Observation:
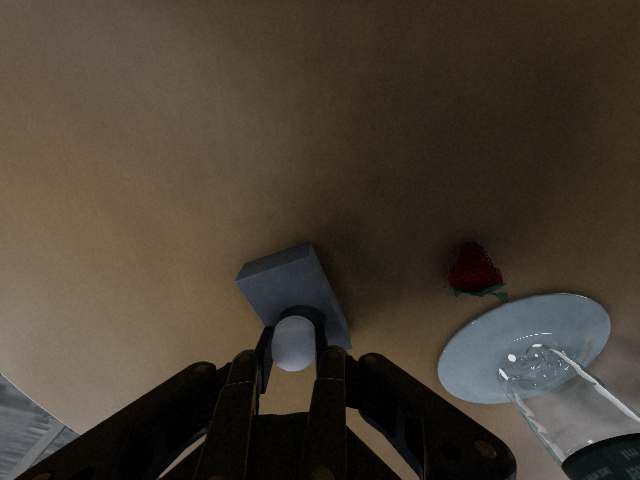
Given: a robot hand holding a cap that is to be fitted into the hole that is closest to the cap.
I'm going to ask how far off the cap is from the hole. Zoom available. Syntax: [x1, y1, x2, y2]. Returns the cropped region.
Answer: [250, 290, 350, 390]
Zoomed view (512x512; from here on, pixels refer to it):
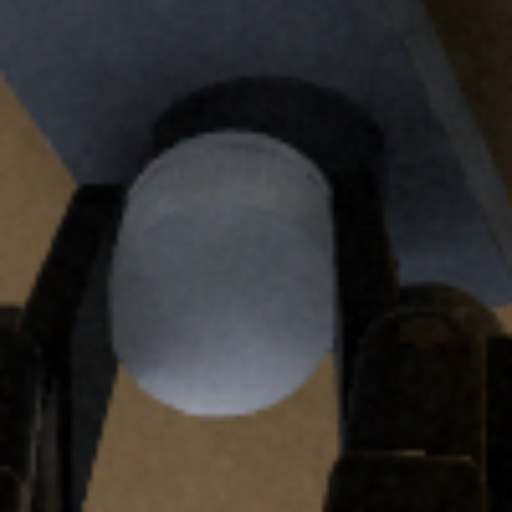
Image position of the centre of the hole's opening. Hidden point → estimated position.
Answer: (267, 173)
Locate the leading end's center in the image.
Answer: (230, 236)
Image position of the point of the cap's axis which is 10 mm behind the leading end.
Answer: (226, 278)
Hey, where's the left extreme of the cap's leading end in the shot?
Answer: (119, 230)
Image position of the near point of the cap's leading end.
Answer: (239, 130)
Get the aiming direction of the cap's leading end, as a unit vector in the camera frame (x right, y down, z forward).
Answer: [-0.05, -0.11, 0.99]
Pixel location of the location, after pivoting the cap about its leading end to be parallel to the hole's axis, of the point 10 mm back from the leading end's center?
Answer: (224, 299)
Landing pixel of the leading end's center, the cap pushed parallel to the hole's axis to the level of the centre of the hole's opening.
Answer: (234, 203)
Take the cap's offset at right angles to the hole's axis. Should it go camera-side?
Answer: Yes.
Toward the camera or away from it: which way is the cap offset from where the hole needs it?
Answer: Away
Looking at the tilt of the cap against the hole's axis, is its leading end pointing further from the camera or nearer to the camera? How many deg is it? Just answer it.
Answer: Further, 20°
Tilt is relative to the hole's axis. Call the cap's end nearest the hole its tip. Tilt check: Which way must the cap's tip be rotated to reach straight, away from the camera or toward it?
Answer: The tip must be rotated 20° toward the camera.
